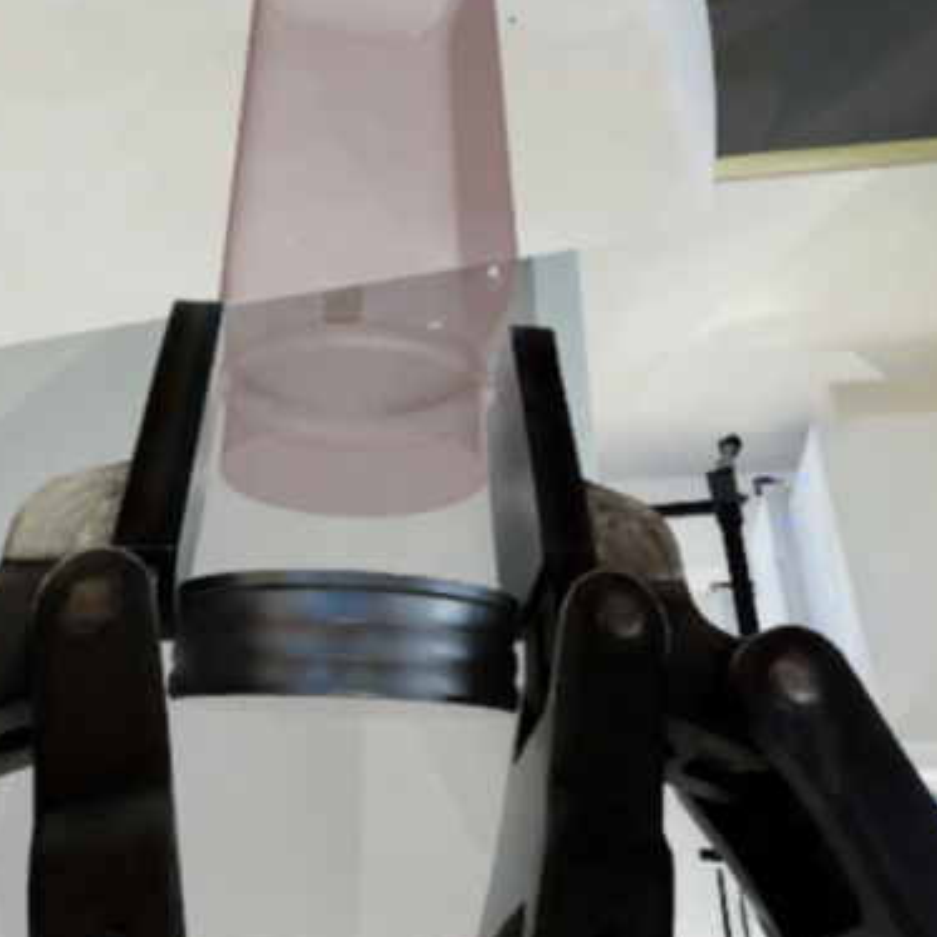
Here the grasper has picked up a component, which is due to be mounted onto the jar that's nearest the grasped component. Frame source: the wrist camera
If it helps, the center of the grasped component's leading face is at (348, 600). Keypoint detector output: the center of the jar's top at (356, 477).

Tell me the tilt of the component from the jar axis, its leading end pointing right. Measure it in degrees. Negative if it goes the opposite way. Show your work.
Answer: Leading end at (348, 600)
10 mm back along its center line: (341, 690)
If it were straight, that would be at (343, 690)
The difference has a component of 1.5 px left
At about 8.28 px/mm, that's 1.5 / 8.28 = 0.2 mm
Its back end leans asin(0.2 / 10) = 1° that way, so its leading end points right
Answer: 1
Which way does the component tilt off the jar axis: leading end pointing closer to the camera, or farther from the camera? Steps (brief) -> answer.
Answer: If it were straight, the component would be seen about 78° from end-on
It's seen about 82° from end-on
Its back end leans 82 - 78 = 4° farther from the camera, so its leading end points closer to the camera
Answer: Closer
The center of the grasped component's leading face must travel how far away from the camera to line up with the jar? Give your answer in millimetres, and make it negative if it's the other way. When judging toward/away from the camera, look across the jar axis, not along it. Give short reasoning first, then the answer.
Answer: Leading end at (348, 600), jar at (356, 477)
Gap along the axis ≈ 15.9 mm
Pushed straight on, it lands at (356, 476)
Its miss has a component of 1.3 px closer to the camera
Scale that way ≈ 2.4 px/mm
Offset = 1.3 / 2.4 = 0.5 mm
Answer: 0.5
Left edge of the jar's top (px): (218, 472)
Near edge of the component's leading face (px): (350, 569)
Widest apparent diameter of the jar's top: 269 px
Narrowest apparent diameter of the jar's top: 90 px
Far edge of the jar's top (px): (353, 517)
